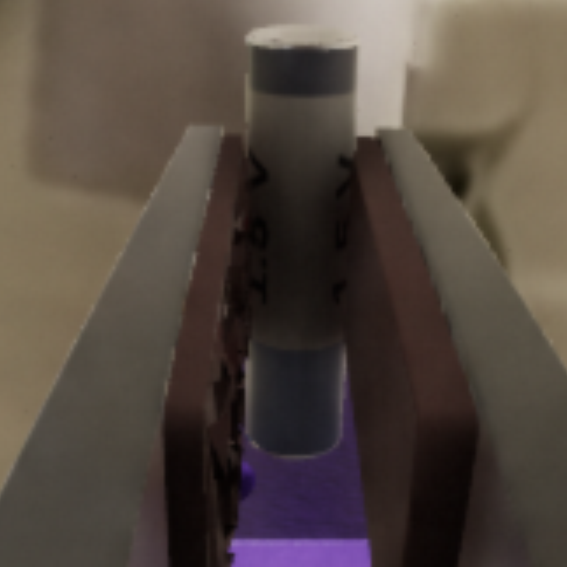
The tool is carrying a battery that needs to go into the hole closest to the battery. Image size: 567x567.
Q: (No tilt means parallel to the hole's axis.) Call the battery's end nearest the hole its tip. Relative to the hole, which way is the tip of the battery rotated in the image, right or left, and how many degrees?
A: Left, 5.2 degrees
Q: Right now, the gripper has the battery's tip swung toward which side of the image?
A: Left
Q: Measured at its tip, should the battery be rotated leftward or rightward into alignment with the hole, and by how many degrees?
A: Rightward, 5.2°
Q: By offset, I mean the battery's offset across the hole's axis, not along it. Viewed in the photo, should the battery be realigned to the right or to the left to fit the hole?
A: Left
